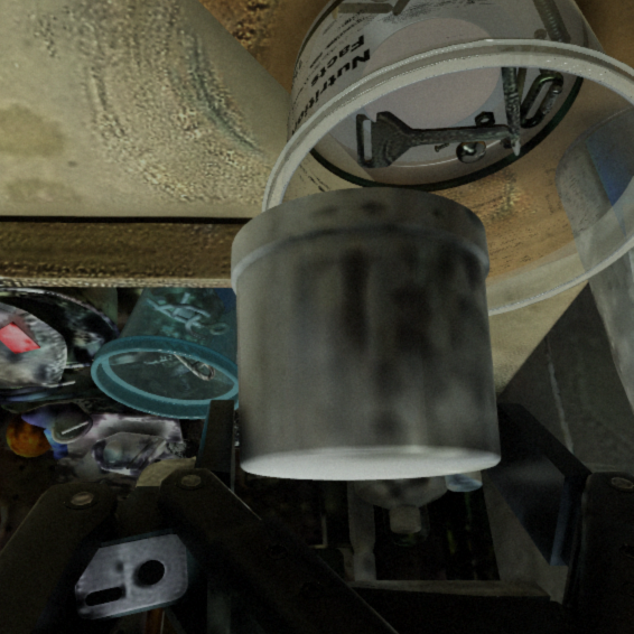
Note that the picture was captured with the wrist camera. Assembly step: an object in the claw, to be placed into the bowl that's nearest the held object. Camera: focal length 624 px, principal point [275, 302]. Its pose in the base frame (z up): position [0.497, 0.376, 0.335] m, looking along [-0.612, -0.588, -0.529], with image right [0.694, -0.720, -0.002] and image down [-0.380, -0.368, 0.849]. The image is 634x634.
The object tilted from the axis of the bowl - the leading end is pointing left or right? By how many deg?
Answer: Right, 2 deg
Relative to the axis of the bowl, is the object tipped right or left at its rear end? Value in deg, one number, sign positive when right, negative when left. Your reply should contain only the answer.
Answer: -2
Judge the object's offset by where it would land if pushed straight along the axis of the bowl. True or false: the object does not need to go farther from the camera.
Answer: False
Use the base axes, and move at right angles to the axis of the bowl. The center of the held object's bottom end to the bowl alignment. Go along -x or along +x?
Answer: +x
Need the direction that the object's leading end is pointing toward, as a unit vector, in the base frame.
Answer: [0.13, 0.14, -0.98]
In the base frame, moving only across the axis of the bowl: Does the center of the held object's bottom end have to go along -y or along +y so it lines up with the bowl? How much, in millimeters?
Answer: -y, 21.8 mm
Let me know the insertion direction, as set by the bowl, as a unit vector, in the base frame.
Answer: [0.00, 0.00, -1.00]
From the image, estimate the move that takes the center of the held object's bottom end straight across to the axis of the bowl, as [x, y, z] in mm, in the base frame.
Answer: [20.9, -21.8, 0.0]
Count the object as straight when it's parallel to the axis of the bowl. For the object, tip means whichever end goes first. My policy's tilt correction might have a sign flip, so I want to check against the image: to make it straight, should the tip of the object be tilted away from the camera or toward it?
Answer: The tip should be tilted away from the camera.
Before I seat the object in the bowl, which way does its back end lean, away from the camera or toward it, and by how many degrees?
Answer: Away from the camera, by 11 degrees.
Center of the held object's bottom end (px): [355, 253]
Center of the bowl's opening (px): [456, 223]
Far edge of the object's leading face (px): [370, 297]
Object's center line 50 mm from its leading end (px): [366, 431]
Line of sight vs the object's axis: 65 deg
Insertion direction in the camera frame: [0.00, -0.85, 0.53]
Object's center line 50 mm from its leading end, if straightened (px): [369, 420]
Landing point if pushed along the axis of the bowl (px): [353, 223]
